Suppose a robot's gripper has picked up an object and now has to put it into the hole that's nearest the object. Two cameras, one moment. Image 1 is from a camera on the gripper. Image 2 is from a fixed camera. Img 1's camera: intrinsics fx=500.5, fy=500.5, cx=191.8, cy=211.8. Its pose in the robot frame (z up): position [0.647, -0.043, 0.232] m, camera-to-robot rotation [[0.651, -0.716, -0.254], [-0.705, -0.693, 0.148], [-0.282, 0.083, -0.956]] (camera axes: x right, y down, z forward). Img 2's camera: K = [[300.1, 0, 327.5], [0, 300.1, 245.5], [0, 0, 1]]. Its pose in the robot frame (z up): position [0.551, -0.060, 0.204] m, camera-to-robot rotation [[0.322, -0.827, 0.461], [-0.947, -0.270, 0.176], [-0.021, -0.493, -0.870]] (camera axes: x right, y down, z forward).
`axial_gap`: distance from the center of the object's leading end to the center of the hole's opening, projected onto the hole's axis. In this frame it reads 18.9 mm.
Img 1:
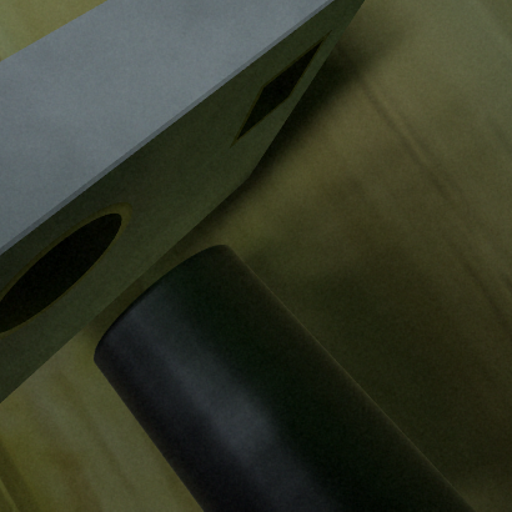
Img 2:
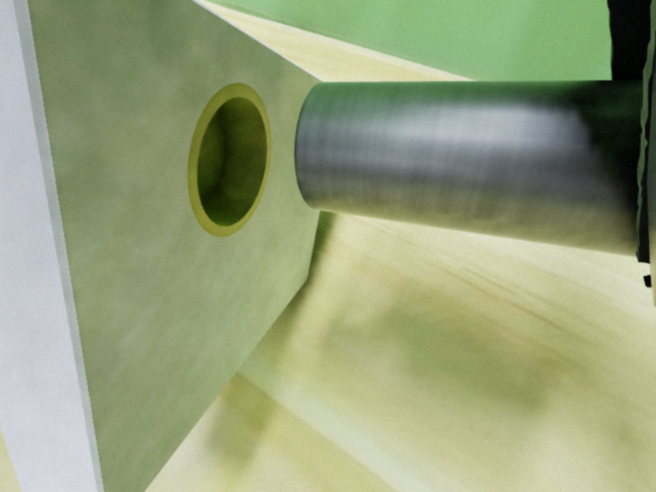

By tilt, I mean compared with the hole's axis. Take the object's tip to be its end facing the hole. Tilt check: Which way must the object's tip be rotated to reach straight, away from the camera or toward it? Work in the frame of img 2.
The tip must be rotated 8° toward the camera.
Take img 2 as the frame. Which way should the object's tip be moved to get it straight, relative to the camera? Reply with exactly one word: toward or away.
toward
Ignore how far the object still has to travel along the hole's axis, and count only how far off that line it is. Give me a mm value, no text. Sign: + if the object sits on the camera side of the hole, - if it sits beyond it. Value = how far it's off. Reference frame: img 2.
-7.6
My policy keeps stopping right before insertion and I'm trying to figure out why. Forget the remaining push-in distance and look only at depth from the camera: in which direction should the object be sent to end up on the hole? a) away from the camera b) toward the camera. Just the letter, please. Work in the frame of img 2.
b
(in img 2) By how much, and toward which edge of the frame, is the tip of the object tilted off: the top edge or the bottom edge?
7° toward the bottom edge
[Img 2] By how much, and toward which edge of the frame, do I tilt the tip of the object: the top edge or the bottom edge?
7° toward the top edge
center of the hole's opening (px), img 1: (59, 273)
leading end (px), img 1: (164, 303)
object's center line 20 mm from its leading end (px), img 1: (237, 391)
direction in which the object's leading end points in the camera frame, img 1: [-0.64, -0.70, 0.32]
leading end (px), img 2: (321, 149)
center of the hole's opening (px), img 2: (238, 165)
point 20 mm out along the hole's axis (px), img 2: (309, 183)
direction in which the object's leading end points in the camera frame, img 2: [-0.93, -0.18, 0.33]
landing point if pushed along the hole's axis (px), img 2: (257, 135)
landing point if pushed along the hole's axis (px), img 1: (94, 231)
